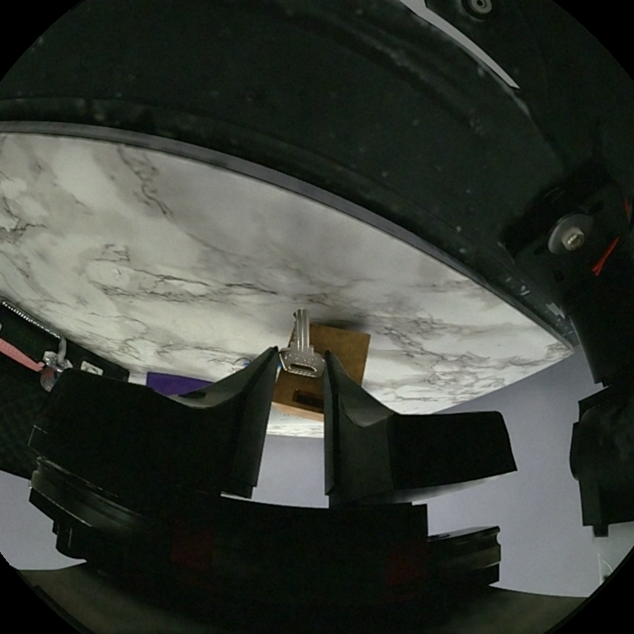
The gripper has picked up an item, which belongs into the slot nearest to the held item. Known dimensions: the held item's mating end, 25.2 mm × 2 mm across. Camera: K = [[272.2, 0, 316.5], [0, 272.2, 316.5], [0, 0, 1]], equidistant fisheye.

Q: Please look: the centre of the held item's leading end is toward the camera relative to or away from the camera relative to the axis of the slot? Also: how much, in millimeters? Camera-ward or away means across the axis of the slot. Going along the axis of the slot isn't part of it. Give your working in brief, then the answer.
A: Leading end at (302, 373), slot at (318, 400)
Gap along the axis ≈ 7.1 mm
Pushed straight in, it lands at (304, 377)
Its miss has a component of 27.0 px away from the camera
Scale that way ≈ 1.6 px/mm
Offset = 27.0 / 1.6 = 16.9 mm
Final answer: away, 16.9 mm

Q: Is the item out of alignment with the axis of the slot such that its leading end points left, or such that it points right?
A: left

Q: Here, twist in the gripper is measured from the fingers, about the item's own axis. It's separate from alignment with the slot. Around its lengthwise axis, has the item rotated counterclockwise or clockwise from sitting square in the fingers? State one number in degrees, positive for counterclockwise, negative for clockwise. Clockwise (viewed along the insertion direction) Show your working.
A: Across its leading end, its midline runs from (285, 369) to (320, 376)
Square in the fingers, that would run from (284, 372) to (320, 374)
So it's rolled about 9° clockwise
Final answer: -9

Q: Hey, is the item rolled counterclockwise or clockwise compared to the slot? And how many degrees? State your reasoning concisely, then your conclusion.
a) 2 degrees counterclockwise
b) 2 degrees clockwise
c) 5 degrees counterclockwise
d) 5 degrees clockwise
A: Across its leading end, its midline runs from (285, 369) to (320, 376)
Matched to the slot, that would run from (285, 369) to (320, 377)
So it's rolled about 2° counterclockwise
Final answer: a

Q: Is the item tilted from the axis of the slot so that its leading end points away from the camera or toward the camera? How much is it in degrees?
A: toward, 11 degrees

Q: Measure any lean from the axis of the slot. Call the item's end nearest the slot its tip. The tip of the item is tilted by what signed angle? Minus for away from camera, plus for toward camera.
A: +11°

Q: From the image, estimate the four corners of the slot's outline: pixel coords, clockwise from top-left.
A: (295, 388), (346, 399), (343, 412), (291, 401)

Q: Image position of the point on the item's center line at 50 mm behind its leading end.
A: (301, 310)

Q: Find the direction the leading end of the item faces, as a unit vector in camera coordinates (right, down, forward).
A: [-0.03, 0.71, 0.70]

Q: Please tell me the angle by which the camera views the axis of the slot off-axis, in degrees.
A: 15 degrees

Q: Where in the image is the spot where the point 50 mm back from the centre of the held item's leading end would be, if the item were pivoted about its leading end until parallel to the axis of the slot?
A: (287, 332)
